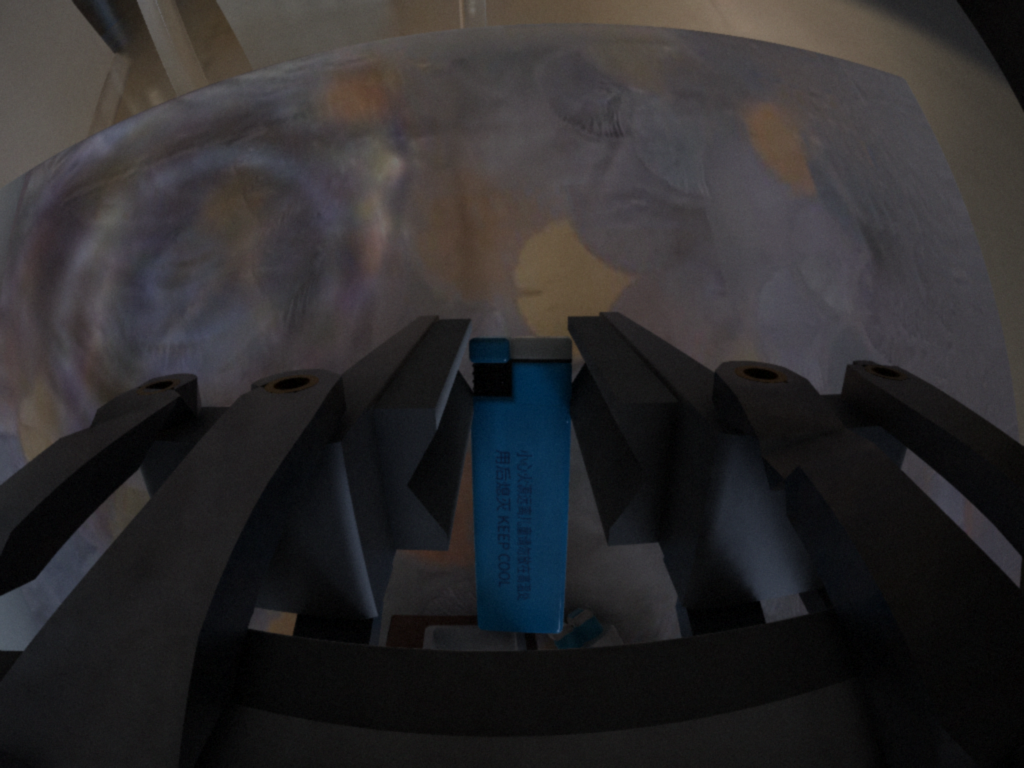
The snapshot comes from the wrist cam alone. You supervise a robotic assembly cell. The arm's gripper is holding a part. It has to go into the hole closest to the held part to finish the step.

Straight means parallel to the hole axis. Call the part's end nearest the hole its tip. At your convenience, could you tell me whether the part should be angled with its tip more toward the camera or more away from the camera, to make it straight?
Away
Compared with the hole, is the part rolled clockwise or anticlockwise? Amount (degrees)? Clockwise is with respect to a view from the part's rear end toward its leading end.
9 degrees clockwise
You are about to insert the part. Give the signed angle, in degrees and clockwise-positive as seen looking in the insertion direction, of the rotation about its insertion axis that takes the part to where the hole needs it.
-9°
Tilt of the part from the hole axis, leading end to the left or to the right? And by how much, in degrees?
0 degrees
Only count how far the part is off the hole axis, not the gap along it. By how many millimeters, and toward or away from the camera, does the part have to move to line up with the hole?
1.2 mm away from the camera.
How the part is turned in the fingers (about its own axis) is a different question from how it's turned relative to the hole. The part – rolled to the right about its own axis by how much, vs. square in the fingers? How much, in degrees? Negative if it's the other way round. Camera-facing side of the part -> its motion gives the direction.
-5
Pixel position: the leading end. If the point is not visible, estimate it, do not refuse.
x=521, y=623
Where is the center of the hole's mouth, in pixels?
x=474, y=641
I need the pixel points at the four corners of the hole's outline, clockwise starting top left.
x=433, y=628, x=515, y=626, x=518, y=654, x=430, y=656
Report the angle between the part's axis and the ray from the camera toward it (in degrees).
53
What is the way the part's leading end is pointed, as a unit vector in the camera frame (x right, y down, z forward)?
[0.00, 0.99, 0.15]
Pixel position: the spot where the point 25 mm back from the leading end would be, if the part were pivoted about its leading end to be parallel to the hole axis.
x=522, y=550
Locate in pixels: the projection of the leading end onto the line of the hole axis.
x=473, y=620
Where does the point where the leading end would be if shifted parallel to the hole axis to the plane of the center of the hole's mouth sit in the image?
x=520, y=643
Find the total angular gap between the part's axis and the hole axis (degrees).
4
